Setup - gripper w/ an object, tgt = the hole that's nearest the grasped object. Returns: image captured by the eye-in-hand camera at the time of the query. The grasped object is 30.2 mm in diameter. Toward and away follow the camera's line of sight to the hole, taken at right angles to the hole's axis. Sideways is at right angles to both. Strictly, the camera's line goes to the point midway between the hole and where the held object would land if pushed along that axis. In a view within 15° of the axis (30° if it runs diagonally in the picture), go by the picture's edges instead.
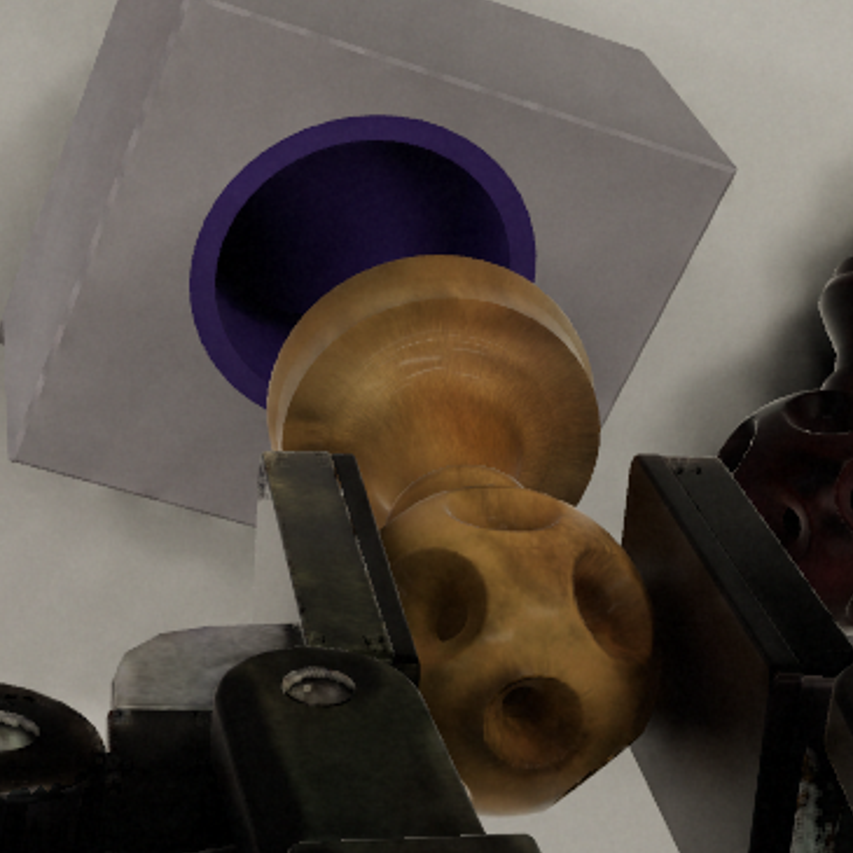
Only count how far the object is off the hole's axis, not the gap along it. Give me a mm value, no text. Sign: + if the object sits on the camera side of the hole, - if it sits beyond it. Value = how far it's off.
4

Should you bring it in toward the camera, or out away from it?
Out away from it

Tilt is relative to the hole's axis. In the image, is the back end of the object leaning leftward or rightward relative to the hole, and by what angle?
Leftward, 2°

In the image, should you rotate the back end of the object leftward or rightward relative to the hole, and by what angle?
Rightward, 2°

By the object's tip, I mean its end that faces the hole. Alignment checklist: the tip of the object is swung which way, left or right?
right

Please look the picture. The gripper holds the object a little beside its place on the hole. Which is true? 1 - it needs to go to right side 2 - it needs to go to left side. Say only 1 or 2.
2

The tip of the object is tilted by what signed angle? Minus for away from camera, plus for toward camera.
-5°
